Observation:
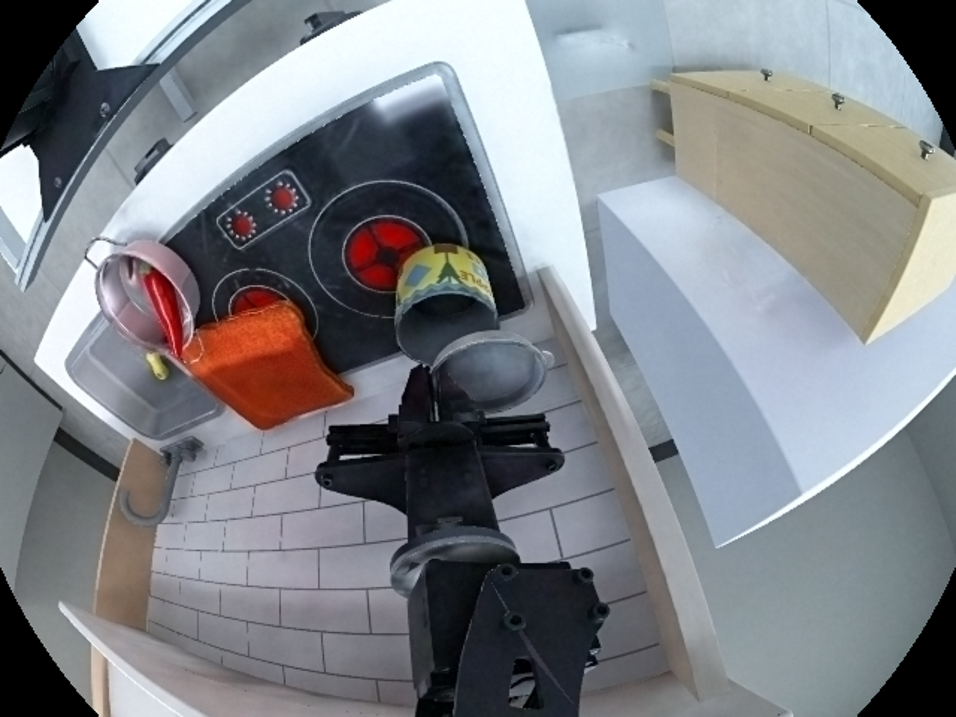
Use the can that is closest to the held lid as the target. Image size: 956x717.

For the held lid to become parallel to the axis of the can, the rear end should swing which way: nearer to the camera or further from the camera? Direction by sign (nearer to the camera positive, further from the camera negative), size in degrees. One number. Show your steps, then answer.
Leading end at [485, 368]
10 mm back along its center line: [488, 382]
If it were straight, that would be at [488, 382]
The difference has a component of 0.2 px further from the camera
At about 1.15 px/mm, that's 0.2 / 1.15 = 0.2 mm
Its rear end leans asin(0.2 / 10) = 1° that way, so its leading end points nearer to the camera
Answer: 1

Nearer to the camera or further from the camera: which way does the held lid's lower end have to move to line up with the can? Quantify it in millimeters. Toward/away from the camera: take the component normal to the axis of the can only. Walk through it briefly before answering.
Leading end at [485, 368], can at [447, 333]
Gap along the axis ≈ 28.8 mm
Pushed straight in, it lands at [478, 332]
Its miss has a component of 3.6 px further from the camera
Scale that way ≈ 1.2 px/mm
Offset = 3.6 / 1.2 = 3.0 mm
Answer: 3.0 mm nearer

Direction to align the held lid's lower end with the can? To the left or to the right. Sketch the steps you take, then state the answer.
Leading end at [485, 368], can at [447, 333]
Gap along the axis ≈ 28.8 mm
Pushed straight in, it lands at [478, 332]
Its miss has a component of 30.9 px to the right
Scale that way ≈ 1.68 px/mm
Offset = 30.9 / 1.68 = 18.4 mm
Answer: Left

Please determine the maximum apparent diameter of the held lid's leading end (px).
106

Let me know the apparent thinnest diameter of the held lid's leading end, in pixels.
67

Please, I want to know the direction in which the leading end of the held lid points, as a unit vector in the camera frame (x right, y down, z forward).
[-0.13, -0.75, 0.65]
